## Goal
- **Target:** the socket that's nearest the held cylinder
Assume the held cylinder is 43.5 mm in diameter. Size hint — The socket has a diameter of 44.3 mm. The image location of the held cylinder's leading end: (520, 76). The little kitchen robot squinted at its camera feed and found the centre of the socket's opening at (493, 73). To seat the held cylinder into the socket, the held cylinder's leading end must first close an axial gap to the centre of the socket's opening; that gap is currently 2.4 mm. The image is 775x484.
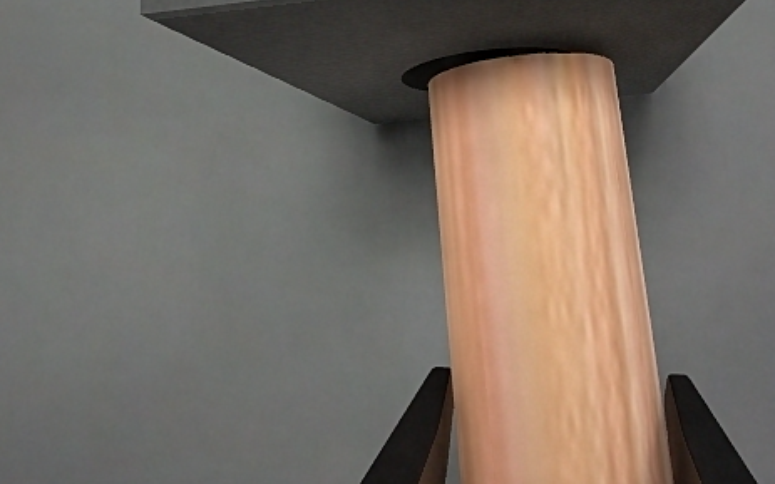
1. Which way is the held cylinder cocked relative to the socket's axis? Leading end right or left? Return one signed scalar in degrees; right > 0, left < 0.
0

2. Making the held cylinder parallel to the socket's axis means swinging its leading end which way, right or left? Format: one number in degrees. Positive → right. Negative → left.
0

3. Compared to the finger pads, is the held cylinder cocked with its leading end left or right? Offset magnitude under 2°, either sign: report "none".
left

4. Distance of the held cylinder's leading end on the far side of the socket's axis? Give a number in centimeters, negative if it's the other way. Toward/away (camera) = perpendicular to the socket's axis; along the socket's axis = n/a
-0.43

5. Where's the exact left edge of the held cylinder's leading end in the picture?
(429, 85)

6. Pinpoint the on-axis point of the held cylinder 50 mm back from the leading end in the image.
(545, 297)

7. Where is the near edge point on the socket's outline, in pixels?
(488, 49)

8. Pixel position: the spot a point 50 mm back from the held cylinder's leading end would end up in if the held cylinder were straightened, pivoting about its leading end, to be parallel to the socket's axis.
(545, 298)

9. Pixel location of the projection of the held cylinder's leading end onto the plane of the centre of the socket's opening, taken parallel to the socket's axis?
(519, 66)
